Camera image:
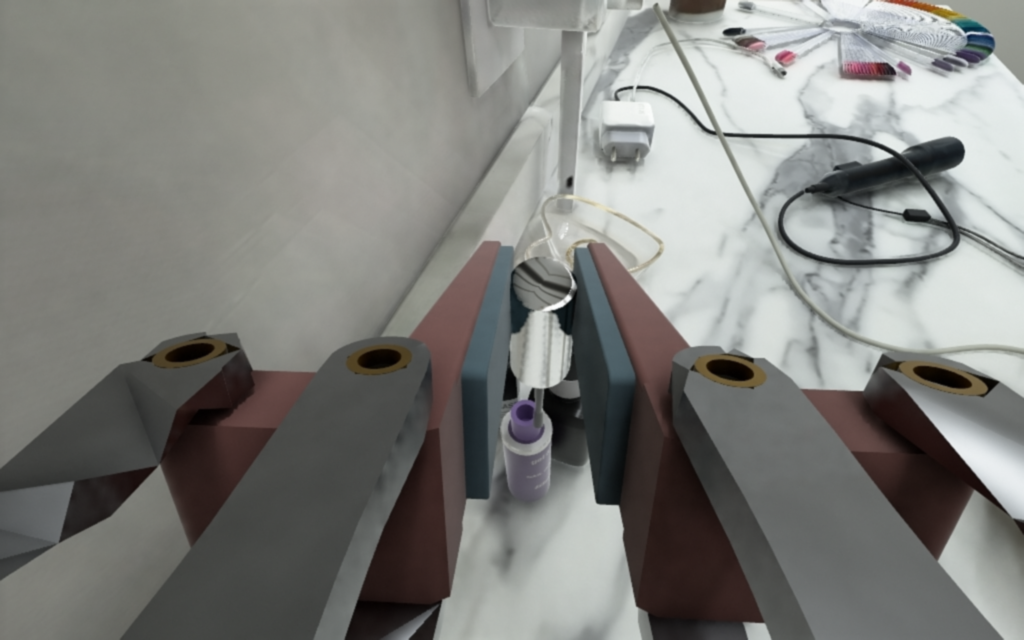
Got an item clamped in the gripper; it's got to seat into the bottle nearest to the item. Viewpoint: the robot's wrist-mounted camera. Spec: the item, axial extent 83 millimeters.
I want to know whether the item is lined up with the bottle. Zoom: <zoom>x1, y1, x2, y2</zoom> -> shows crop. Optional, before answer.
<zoom>480, 360, 590, 470</zoom>
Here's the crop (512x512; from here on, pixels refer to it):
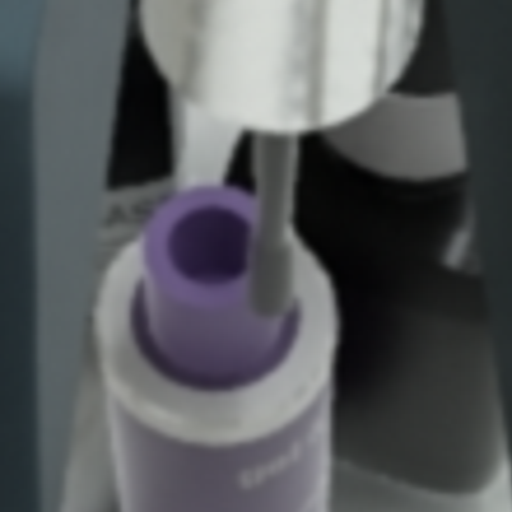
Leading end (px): [270, 293]
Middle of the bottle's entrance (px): [212, 245]
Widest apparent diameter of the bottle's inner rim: 91 px
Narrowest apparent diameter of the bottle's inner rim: 78 px
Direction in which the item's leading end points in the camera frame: [0.04, 0.54, 0.84]
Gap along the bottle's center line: 2 mm
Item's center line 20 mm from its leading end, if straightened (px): [269, 150]
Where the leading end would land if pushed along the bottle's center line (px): [270, 305]
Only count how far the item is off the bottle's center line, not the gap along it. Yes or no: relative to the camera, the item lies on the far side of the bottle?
No
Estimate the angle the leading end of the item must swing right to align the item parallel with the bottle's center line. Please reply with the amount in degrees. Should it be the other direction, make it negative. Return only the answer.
1
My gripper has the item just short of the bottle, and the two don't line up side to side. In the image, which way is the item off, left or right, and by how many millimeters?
Right, 4 mm
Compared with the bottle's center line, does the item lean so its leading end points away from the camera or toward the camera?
Away
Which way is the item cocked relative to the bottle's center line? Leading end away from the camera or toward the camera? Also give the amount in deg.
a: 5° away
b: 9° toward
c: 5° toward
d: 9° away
d
